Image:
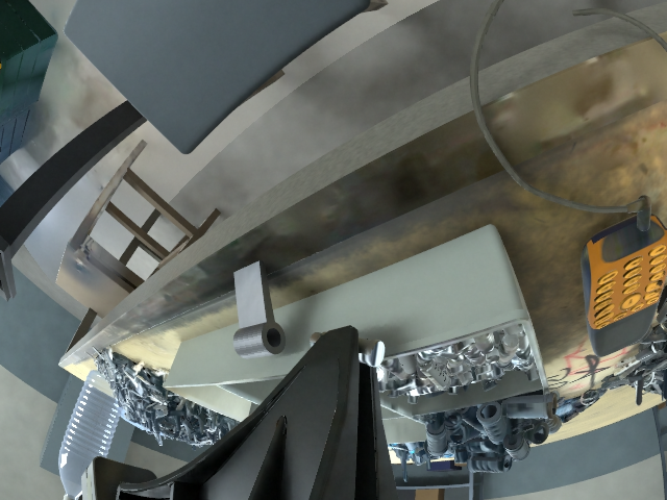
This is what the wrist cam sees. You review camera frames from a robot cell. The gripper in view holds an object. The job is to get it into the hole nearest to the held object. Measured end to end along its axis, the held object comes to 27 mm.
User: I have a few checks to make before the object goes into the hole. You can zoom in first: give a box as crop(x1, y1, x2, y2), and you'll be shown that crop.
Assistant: crop(190, 250, 410, 470)
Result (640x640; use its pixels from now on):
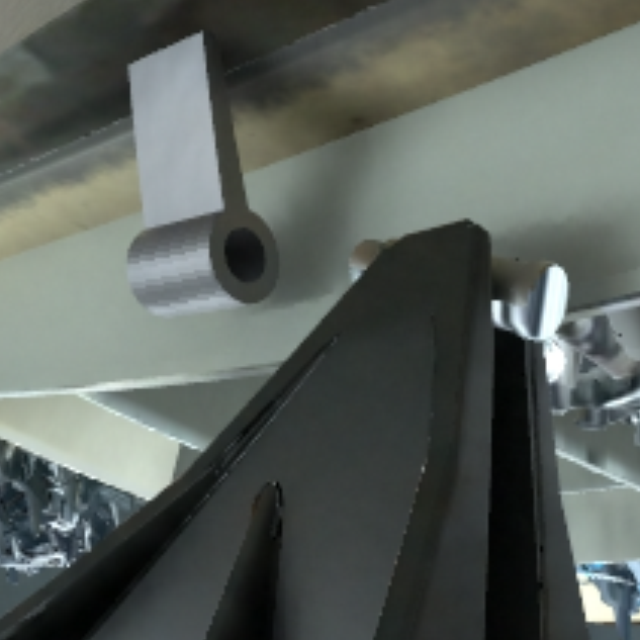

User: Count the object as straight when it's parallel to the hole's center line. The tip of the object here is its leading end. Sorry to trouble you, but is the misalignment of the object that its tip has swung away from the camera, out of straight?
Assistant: Yes

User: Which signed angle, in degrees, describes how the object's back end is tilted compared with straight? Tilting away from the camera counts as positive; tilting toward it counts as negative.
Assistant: -7°

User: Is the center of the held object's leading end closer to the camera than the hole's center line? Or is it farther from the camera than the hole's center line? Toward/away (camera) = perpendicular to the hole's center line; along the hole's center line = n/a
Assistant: Closer

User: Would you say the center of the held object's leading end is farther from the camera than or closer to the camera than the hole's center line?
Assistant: Closer

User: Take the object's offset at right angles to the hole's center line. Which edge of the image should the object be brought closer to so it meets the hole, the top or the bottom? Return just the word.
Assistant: top

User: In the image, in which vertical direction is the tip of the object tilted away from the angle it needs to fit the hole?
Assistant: Up
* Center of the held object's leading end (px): x=363, y=263
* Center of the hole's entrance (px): x=245, y=255
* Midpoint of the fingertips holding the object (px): x=408, y=268
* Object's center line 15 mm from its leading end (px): x=460, y=284
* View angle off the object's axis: 49°
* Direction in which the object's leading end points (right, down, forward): [-0.78, 0.02, 0.63]
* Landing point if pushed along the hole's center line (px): x=218, y=290
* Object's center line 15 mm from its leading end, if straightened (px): x=464, y=242
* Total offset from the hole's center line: 8.2 mm
